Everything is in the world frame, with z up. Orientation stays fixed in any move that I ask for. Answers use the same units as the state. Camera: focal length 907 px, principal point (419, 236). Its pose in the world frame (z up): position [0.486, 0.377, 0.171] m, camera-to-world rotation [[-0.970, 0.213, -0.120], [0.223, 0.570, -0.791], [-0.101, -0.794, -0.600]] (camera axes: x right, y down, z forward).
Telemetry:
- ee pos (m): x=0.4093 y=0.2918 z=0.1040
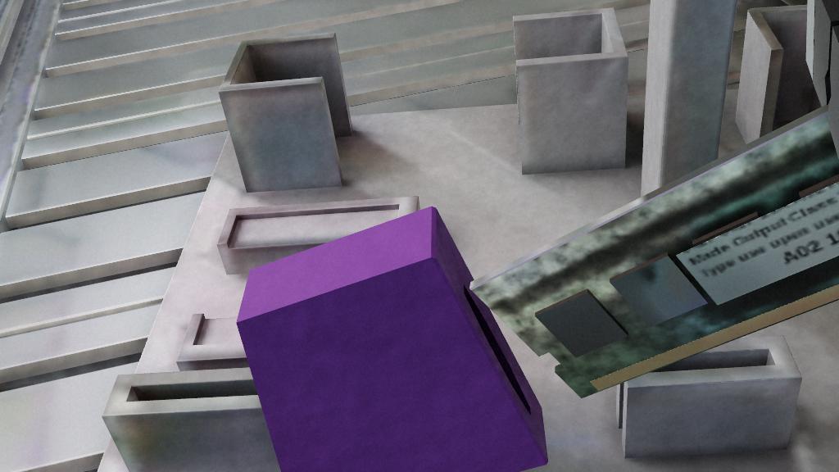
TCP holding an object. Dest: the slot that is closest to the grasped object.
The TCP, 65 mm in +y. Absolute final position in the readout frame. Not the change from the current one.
x=0.4093 y=0.3568 z=0.1040

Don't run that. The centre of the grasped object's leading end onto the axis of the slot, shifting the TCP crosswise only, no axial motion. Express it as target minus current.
x=-0.0030 y=-0.0048 z=-0.0053
